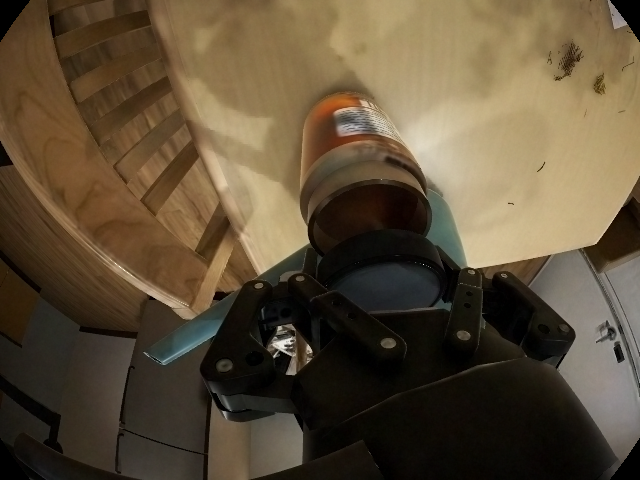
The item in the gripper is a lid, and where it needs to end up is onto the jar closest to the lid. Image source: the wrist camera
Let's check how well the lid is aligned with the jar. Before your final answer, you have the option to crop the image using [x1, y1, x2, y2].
[260, 150, 460, 350]
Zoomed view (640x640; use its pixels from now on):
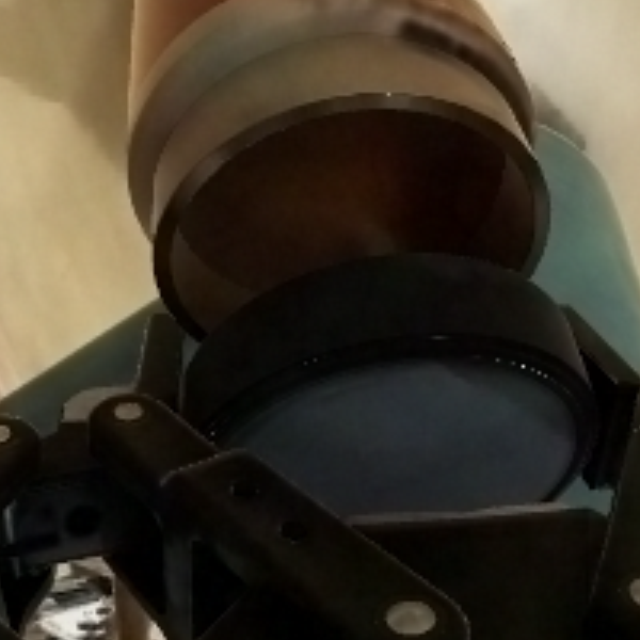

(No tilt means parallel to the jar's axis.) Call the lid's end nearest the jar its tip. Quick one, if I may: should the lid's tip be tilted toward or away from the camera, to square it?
Toward

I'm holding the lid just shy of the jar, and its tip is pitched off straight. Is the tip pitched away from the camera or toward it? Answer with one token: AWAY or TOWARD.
AWAY

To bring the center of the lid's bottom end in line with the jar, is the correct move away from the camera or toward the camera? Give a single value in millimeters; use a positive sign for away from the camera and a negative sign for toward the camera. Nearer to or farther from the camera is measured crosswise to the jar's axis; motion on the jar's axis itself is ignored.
-30

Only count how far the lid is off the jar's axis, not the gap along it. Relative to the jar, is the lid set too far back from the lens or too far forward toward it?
Too far back from the lens, 30 mm.

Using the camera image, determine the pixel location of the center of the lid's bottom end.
(380, 401)

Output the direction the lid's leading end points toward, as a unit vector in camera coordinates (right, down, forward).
[0.00, -0.70, 0.71]

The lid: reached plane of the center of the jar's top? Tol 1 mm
No

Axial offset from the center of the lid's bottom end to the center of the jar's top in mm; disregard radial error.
8 mm

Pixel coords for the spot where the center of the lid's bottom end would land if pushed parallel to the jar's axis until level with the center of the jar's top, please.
(373, 364)
